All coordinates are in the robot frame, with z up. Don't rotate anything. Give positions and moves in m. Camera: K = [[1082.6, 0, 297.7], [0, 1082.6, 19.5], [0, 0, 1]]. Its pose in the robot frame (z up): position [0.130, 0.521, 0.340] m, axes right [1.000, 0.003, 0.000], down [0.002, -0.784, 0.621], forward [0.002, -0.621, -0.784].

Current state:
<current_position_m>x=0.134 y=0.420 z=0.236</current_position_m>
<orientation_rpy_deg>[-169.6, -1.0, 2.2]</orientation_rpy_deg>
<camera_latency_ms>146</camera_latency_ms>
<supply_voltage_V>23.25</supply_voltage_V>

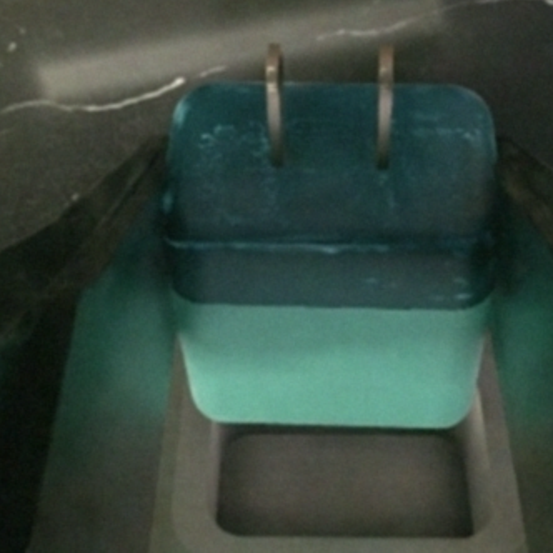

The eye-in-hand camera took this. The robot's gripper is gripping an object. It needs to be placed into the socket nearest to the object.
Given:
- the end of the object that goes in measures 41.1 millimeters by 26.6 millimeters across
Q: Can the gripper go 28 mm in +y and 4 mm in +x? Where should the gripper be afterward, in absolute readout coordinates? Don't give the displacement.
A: x=0.138 y=0.448 z=0.236
